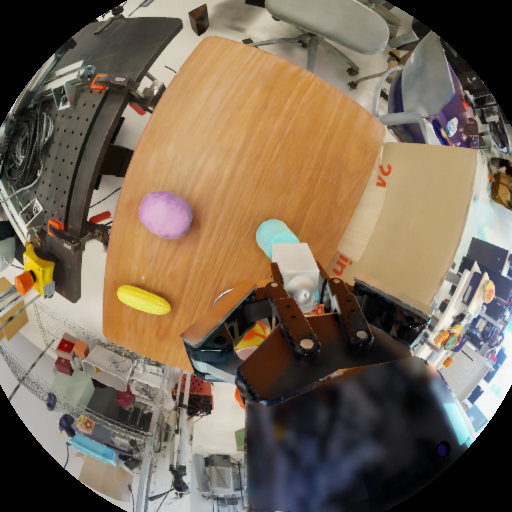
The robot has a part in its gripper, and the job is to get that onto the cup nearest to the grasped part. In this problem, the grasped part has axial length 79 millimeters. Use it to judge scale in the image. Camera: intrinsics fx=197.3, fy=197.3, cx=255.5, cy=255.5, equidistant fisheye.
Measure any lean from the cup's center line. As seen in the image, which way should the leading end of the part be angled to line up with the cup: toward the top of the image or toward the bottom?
bottom
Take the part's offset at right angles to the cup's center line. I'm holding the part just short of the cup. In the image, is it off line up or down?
down
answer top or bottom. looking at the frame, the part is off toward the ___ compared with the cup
bottom
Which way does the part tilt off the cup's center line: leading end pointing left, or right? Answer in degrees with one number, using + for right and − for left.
+7
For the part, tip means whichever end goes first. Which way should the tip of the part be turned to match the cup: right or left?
Left
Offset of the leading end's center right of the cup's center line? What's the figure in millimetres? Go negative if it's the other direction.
-0.8
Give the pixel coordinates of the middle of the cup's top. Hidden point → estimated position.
(284, 249)
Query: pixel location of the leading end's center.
(289, 259)
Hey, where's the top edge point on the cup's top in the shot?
(285, 232)
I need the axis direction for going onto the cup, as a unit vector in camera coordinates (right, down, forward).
[-0.12, -0.32, 0.94]
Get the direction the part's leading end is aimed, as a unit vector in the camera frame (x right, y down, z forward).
[0.01, -0.37, 0.93]
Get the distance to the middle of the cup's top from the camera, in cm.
22.0 cm
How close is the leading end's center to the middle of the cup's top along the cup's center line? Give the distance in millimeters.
Unclear from this far: about 14 to 37 mm. A closer look would settle it.
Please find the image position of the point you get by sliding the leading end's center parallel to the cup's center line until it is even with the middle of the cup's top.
(283, 252)
